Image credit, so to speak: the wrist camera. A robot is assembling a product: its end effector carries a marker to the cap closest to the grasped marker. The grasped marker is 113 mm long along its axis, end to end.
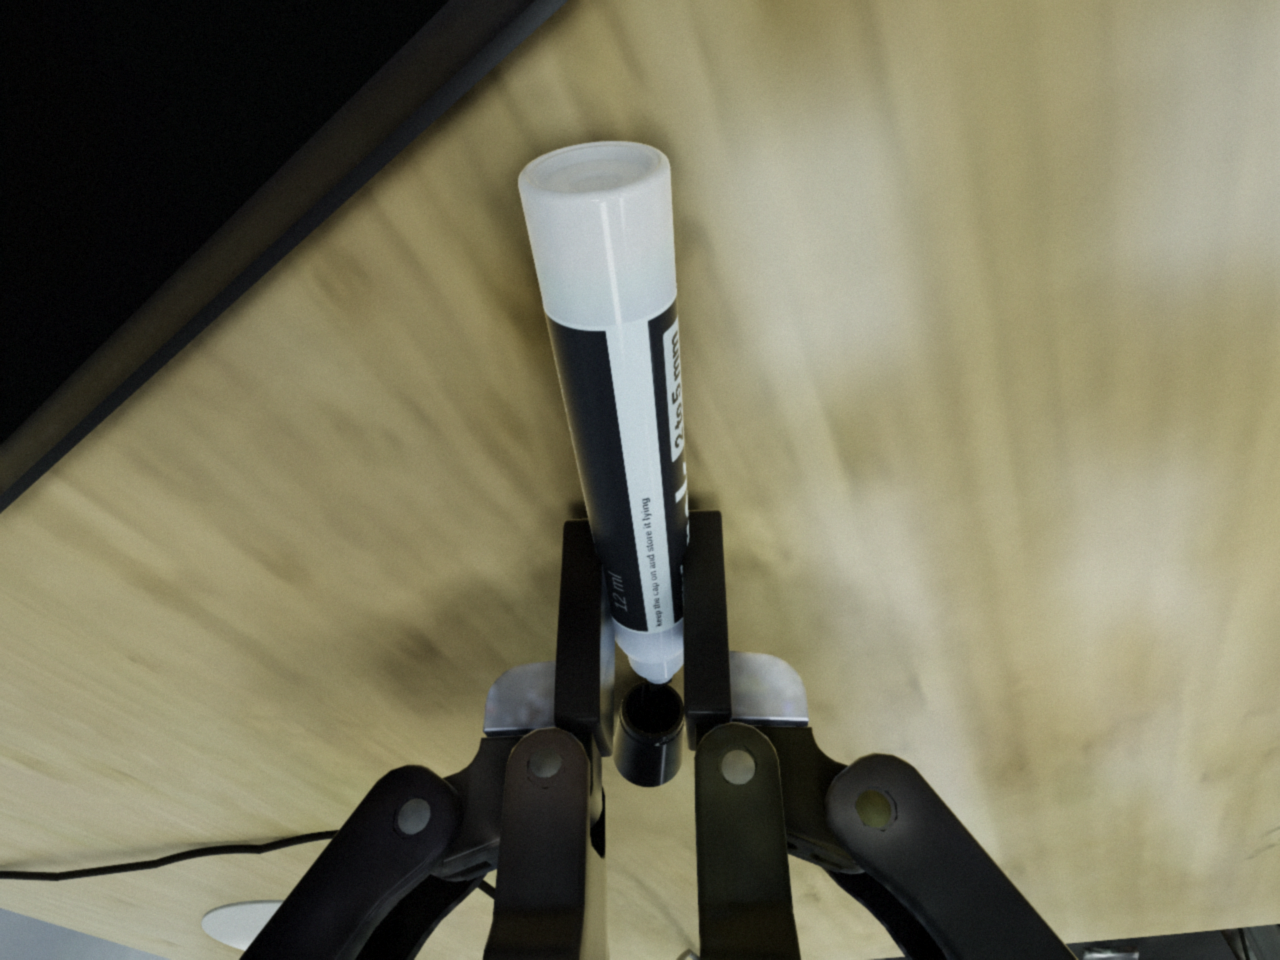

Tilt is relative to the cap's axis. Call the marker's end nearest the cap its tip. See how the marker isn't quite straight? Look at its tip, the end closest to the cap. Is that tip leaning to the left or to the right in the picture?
Right

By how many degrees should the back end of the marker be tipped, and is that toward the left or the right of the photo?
8°, toward the right.

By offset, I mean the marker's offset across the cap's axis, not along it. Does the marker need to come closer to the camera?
No.

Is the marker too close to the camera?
Yes.

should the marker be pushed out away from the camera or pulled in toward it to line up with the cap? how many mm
pushed out away from the camera, 3.1 mm
